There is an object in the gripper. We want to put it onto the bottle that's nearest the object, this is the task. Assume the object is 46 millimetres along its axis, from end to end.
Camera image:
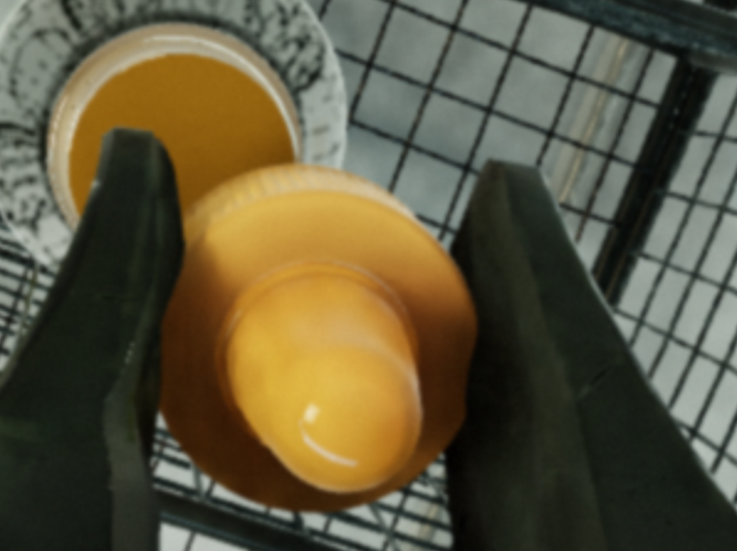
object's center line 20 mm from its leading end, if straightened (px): [321, 358]
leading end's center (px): [296, 316]
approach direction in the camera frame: [0.00, -0.17, 0.99]
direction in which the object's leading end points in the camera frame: [0.03, -0.17, 0.99]
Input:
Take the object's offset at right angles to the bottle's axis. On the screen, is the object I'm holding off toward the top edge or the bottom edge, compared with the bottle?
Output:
bottom
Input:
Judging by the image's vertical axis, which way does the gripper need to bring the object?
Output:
Up
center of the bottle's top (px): [181, 168]
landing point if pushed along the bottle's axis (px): [275, 283]
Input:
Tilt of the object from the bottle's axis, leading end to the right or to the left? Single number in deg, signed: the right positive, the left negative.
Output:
1
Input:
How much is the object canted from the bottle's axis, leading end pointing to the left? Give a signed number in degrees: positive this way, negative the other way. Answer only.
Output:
-1
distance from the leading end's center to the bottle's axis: 16.8 mm
